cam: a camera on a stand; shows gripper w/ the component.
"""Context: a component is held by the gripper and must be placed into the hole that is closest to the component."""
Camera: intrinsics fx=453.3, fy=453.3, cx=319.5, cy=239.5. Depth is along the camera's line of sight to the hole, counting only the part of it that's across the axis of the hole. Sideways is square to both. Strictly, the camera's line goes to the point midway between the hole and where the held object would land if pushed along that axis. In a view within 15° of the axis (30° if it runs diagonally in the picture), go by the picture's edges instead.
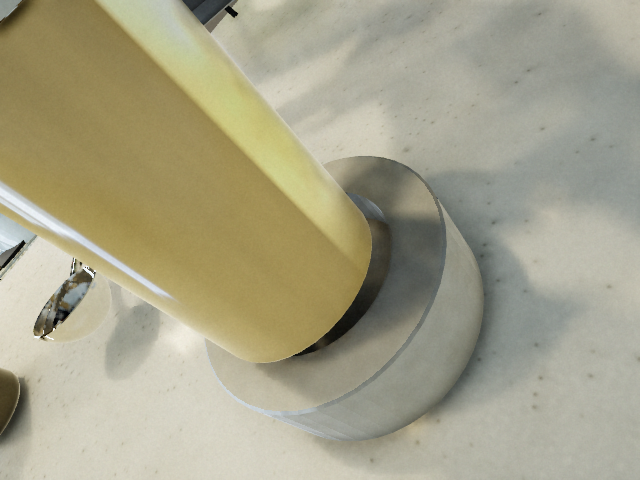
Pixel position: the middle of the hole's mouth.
(307, 267)
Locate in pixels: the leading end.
(292, 275)
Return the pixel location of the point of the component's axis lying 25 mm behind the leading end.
(237, 228)
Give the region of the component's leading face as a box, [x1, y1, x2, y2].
[222, 202, 374, 364]
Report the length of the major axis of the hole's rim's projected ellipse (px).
185
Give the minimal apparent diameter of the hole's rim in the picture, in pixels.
127
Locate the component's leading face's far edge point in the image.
(255, 244)
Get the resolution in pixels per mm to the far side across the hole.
2.1
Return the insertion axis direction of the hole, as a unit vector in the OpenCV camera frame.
[0.54, 0.51, 0.67]
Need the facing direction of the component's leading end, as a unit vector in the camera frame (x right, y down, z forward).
[0.57, 0.57, 0.60]
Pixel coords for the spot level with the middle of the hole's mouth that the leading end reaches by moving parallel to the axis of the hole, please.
(302, 283)
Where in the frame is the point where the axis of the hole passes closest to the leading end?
(297, 259)
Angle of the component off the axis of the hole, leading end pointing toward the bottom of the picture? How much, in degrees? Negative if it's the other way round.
2
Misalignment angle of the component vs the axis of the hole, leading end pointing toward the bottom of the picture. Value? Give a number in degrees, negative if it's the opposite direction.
2
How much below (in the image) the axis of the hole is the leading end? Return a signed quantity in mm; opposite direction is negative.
5
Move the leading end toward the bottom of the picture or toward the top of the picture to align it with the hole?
Up
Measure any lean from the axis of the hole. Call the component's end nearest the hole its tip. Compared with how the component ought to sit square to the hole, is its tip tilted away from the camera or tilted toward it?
Toward it
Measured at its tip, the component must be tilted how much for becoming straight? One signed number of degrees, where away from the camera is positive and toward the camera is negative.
+5°
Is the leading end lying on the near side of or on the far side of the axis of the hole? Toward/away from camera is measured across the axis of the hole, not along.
Near side
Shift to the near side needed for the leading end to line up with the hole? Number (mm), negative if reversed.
-3
